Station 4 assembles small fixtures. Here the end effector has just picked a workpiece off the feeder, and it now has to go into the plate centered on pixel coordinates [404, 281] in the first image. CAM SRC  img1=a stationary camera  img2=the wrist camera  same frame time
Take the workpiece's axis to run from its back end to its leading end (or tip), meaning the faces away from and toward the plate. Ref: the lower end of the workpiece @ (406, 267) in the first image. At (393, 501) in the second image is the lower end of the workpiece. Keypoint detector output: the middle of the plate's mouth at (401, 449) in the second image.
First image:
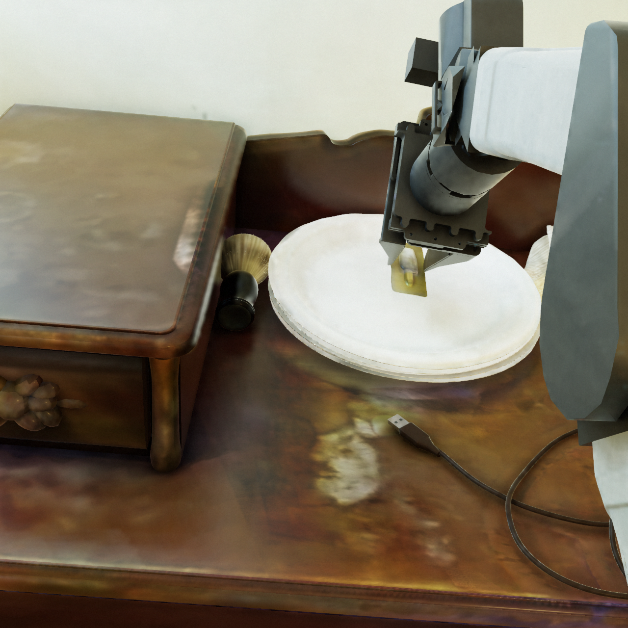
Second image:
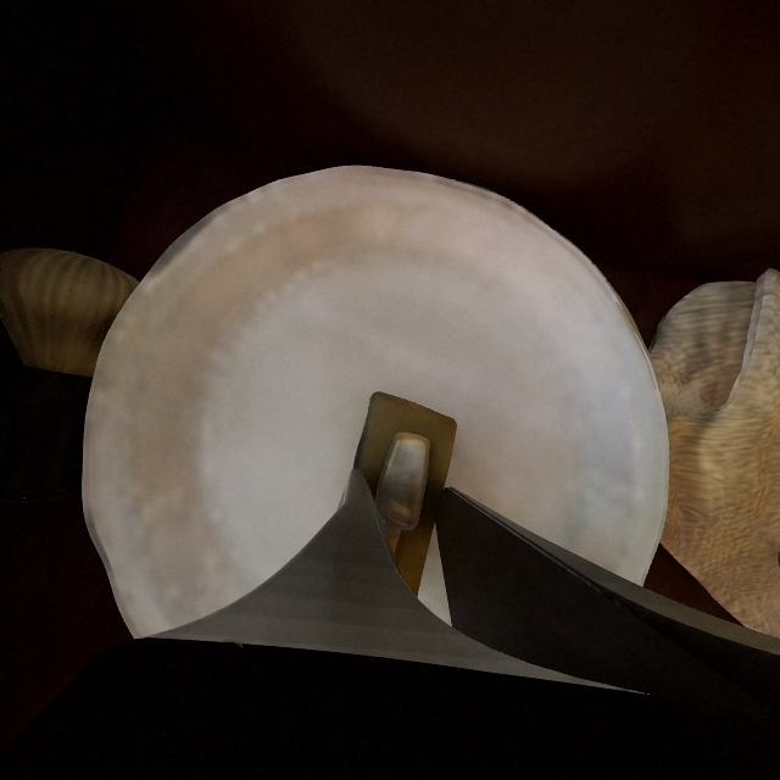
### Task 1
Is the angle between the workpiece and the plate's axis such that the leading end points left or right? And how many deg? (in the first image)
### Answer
8 degrees left

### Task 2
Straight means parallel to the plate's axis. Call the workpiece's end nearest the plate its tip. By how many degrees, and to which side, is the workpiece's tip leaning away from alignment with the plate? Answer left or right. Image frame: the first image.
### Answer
8 degrees, left

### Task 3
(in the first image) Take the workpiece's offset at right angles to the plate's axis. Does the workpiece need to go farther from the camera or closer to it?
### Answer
Farther from the camera, by 18 mm.

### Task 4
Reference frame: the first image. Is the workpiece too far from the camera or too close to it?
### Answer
Too close to the camera, by 18 mm.

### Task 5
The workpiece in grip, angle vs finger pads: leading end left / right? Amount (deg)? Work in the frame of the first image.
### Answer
Can't tell exactly from this view: probably between 34 degrees left and 6 degrees right. A closer look or another angle would help.

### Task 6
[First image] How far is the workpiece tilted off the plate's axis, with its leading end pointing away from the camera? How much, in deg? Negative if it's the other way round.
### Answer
+7
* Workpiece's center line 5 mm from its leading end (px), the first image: (408, 263)
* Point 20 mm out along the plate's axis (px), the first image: (407, 263)
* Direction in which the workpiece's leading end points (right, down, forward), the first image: [-0.19, 0.71, 0.68]
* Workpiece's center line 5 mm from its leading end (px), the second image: (396, 507)
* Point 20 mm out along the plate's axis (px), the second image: (408, 452)
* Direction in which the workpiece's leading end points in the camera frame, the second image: [-0.18, -0.06, 0.98]
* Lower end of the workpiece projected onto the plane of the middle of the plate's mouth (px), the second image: (386, 488)
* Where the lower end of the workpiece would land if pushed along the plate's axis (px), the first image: (402, 291)
